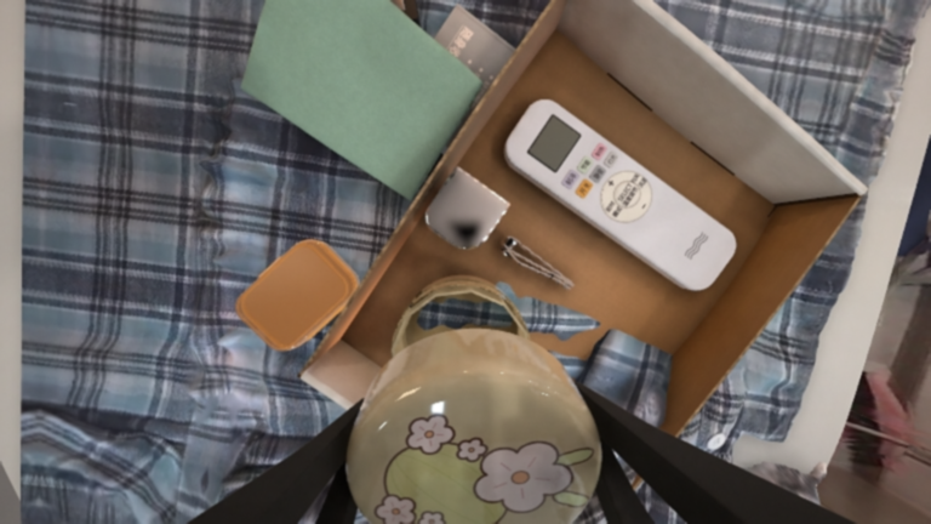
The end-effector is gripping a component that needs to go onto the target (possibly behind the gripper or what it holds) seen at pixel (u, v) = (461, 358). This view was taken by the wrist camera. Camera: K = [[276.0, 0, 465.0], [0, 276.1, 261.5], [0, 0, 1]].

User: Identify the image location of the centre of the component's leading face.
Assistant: x=472, y=424

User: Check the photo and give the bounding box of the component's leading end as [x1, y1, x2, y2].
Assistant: [363, 328, 579, 501]

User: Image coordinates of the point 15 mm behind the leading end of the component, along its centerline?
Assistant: x=475, y=468

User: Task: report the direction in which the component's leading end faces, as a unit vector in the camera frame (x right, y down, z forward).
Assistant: [-0.03, -0.29, 0.96]

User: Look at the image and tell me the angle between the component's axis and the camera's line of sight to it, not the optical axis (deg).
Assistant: 47

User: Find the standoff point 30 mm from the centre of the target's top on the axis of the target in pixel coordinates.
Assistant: x=462, y=392

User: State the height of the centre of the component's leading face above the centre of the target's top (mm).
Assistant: 41.0

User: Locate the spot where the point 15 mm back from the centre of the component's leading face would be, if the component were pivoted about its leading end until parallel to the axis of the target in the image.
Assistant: x=474, y=459

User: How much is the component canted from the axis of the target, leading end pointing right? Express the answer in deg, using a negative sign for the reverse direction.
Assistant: 0

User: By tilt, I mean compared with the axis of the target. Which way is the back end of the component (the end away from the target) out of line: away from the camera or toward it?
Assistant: Away from the camera

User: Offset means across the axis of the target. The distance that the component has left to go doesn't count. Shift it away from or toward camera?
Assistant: Toward

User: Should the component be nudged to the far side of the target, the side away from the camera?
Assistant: No
